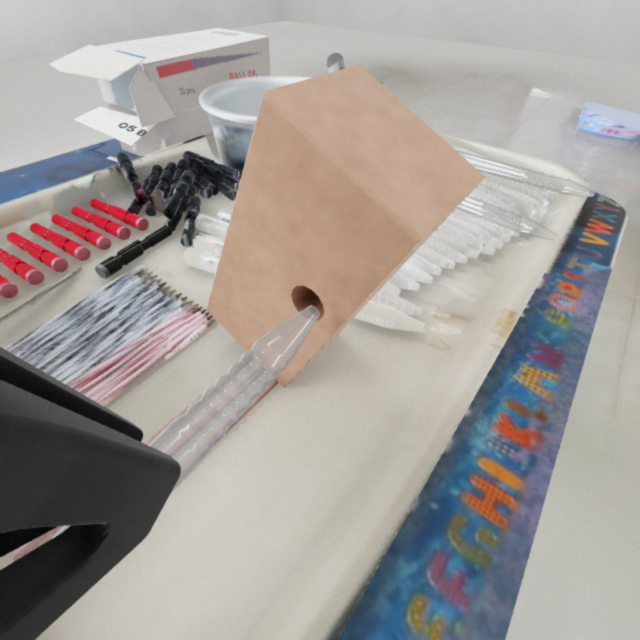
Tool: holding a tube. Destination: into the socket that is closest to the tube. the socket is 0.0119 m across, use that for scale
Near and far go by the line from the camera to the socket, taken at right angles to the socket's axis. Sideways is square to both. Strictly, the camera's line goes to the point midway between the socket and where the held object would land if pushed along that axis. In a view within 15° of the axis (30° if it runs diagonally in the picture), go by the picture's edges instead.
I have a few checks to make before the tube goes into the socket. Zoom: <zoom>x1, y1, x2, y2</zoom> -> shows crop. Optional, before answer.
<zoom>210, 250, 370, 410</zoom>
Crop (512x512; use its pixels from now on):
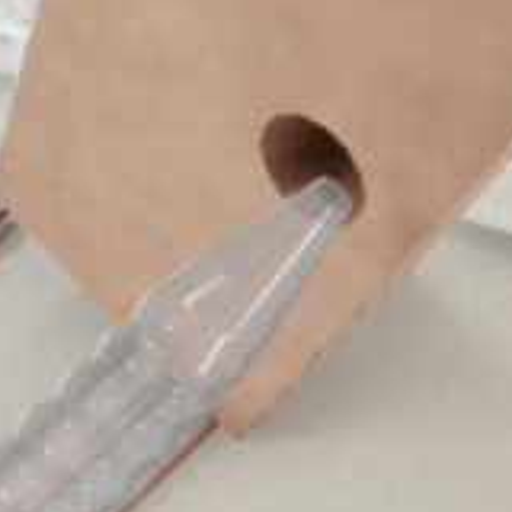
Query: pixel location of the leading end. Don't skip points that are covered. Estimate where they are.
(333, 194)
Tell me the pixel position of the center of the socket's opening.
(311, 171)
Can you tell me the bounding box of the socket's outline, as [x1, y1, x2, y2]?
[260, 114, 365, 226]
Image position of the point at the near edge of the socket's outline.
(342, 144)
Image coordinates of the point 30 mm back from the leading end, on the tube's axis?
(77, 456)
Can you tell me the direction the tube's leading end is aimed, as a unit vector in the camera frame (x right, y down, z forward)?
[0.58, -0.62, 0.53]
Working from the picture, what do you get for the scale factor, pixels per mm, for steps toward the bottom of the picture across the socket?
11.3
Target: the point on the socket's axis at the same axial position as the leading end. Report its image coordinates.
(277, 200)
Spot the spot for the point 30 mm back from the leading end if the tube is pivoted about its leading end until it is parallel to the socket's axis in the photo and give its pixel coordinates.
(66, 430)
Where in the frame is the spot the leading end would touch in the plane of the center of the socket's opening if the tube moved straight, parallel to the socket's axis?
(368, 163)
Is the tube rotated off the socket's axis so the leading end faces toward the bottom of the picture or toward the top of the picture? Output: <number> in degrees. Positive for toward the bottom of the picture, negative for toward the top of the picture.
-4
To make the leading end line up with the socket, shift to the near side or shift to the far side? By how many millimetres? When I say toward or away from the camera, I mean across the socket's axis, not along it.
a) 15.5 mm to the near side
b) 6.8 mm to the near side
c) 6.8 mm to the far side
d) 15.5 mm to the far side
c
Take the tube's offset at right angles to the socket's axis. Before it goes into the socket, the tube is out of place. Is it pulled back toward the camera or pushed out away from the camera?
Pulled back
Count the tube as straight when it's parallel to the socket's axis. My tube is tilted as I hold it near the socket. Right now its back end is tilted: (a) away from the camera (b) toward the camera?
a
